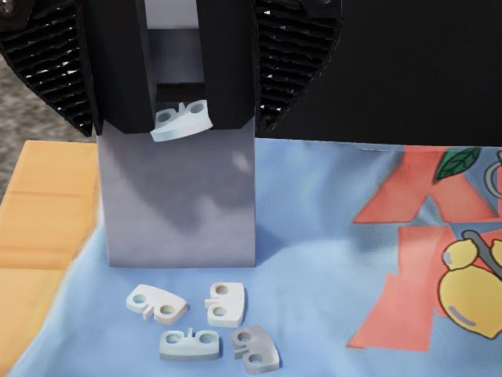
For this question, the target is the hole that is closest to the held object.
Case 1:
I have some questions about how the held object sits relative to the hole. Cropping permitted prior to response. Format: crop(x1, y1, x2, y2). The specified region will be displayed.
crop(90, 10, 250, 170)
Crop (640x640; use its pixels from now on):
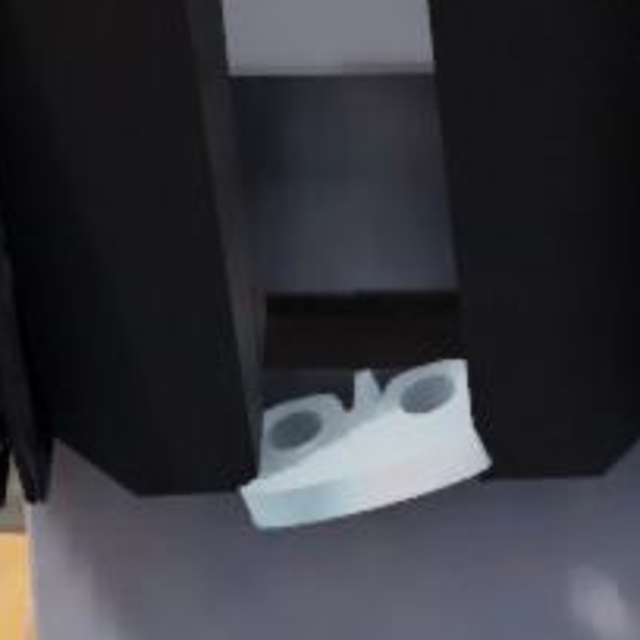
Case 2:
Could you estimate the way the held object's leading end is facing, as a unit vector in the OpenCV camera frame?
[0.00, -0.64, 0.77]
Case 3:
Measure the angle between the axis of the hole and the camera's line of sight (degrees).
33
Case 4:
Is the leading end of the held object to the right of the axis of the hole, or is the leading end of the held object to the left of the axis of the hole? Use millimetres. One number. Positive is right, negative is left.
-2.1
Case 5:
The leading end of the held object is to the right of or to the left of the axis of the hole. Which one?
left
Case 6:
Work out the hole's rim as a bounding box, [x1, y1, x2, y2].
[256, 289, 548, 370]
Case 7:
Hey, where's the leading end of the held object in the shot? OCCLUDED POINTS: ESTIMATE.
(371, 388)
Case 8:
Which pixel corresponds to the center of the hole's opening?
(403, 329)
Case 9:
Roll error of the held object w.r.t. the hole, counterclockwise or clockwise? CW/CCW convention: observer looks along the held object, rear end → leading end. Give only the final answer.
counterclockwise
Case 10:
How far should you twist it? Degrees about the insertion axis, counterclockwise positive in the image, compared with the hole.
-17
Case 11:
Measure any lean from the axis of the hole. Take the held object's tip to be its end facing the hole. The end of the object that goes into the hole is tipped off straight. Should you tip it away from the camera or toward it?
away
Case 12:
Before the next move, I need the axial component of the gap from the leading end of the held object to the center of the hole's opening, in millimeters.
8.0
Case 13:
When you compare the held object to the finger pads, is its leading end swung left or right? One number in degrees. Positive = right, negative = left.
0
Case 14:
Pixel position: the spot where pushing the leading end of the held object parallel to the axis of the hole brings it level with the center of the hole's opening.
(375, 328)
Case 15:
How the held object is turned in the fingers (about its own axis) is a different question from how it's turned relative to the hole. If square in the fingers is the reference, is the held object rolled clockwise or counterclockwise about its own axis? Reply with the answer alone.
counterclockwise
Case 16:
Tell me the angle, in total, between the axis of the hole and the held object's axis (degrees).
3
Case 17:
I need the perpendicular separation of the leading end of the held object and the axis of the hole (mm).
2.1
